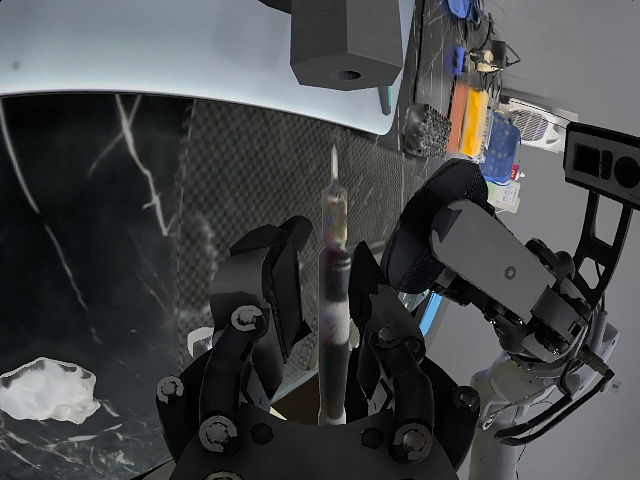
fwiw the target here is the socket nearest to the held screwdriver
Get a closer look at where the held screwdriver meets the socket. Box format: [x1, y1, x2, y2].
[230, 20, 460, 250]
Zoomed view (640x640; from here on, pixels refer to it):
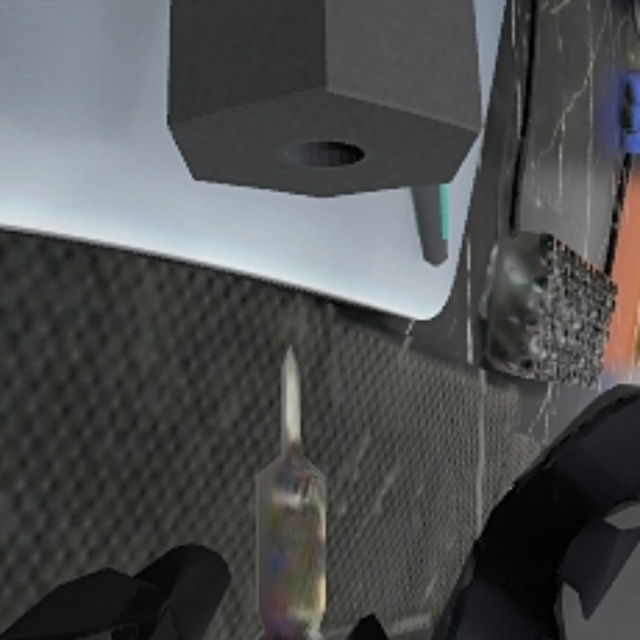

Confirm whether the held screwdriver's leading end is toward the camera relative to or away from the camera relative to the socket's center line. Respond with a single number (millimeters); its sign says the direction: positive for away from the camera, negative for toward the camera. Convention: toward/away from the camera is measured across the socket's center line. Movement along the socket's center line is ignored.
4.8

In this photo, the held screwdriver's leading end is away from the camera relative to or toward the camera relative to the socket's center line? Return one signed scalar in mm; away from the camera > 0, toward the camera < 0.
4.8

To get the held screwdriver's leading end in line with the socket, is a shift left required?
No

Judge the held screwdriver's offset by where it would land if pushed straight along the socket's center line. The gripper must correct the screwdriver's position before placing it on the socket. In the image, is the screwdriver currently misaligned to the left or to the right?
To the left
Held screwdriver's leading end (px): [290, 344]
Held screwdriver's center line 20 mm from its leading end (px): [290, 484]
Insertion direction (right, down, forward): [0.00, -0.98, -0.22]
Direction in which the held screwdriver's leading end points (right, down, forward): [-0.01, -0.98, -0.19]
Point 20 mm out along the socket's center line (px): [325, 291]
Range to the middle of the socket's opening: 11.8 cm
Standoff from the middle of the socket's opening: 26.9 mm
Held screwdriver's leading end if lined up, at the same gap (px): [325, 340]
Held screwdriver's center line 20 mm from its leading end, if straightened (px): [289, 484]
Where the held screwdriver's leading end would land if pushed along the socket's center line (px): [289, 165]
